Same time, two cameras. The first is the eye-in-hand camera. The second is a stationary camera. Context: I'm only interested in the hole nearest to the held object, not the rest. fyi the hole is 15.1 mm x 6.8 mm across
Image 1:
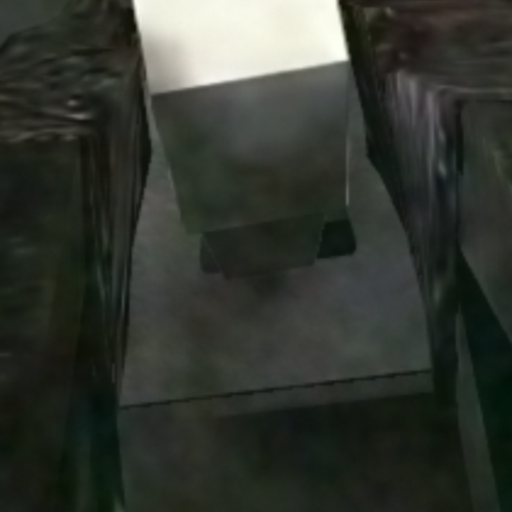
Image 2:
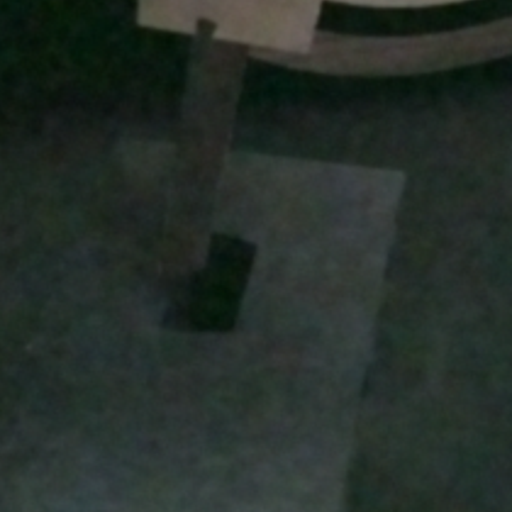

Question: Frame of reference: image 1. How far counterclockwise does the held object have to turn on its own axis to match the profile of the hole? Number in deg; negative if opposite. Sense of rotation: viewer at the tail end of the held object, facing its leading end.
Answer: -5
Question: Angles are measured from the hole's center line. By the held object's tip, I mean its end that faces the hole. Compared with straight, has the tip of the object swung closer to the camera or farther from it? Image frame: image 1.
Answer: farther
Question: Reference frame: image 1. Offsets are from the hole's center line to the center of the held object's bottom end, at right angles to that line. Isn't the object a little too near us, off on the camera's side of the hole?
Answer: Yes
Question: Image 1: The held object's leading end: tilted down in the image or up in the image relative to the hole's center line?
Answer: Down
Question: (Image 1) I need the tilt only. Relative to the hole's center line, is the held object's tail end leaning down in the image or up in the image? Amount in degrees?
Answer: Up, 14 deg
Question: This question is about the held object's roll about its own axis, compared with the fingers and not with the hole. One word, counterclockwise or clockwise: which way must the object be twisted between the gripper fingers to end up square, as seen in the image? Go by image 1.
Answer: clockwise
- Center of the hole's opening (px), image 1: [274, 228]
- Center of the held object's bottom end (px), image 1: [266, 252]
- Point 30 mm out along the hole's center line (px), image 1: [173, 196]
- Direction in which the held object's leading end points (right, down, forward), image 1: [0.09, 0.33, 0.94]
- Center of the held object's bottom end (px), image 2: [185, 244]
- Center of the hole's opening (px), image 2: [211, 281]
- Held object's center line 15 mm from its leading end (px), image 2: [204, 136]
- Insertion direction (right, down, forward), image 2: [0.03, 0.61, 0.79]
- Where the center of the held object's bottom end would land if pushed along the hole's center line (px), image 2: [184, 278]
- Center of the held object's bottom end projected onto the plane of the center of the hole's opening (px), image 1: [278, 255]
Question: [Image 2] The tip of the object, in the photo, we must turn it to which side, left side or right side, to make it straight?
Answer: right
